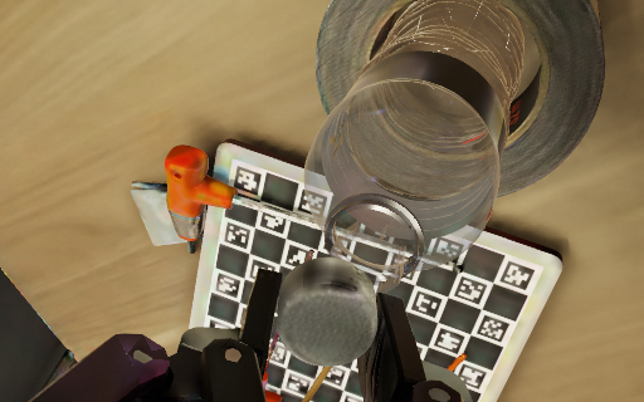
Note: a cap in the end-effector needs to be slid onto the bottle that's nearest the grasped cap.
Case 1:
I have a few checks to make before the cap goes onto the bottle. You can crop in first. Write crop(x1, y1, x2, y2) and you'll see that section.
crop(210, 160, 430, 380)
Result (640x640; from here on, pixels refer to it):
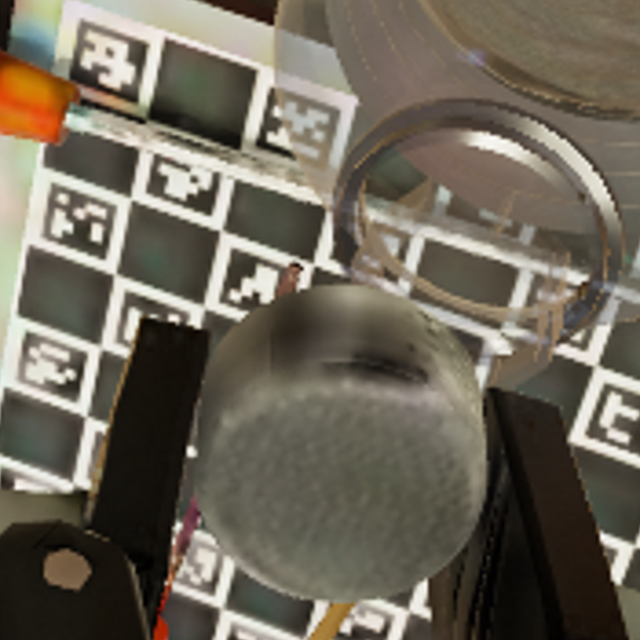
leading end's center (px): [340, 409]
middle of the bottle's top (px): [451, 314]

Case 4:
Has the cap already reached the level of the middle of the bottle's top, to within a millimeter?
no
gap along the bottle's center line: 17.9 mm
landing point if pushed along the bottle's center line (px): [389, 302]
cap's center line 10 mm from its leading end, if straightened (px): [309, 476]

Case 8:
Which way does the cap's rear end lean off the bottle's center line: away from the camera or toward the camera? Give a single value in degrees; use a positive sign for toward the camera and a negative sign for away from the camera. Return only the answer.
6

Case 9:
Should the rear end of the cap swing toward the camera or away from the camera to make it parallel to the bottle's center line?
away

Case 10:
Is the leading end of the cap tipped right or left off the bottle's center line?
left

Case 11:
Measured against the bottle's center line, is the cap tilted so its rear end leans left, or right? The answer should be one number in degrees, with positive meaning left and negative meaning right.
-14

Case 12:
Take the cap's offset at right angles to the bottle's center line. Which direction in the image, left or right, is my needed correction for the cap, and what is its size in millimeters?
Right, 5.9 mm

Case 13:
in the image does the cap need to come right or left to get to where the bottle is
right
